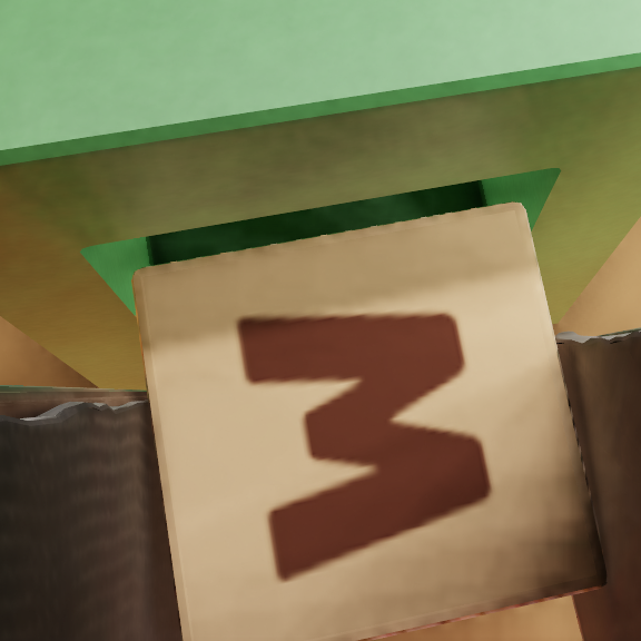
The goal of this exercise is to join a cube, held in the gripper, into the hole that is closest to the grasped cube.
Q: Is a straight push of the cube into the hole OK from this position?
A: Not yet. Twist the cube 2.5 deg clockwise, as seen from its rear end. Then guide it straight in.

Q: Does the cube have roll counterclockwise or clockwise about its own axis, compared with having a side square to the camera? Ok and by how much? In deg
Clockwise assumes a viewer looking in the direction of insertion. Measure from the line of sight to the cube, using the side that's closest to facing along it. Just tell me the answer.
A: Counterclockwise, 0.7 deg

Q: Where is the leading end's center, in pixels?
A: x=342, y=282

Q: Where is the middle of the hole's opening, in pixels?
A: x=334, y=271

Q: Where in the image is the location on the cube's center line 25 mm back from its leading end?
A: x=395, y=566

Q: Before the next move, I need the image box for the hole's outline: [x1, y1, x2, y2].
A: [76, 165, 563, 350]

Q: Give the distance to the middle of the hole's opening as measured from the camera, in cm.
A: 10.0 cm

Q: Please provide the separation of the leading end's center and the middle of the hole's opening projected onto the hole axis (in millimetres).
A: 1.2 mm

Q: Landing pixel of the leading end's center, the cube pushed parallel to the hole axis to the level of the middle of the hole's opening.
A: x=340, y=270
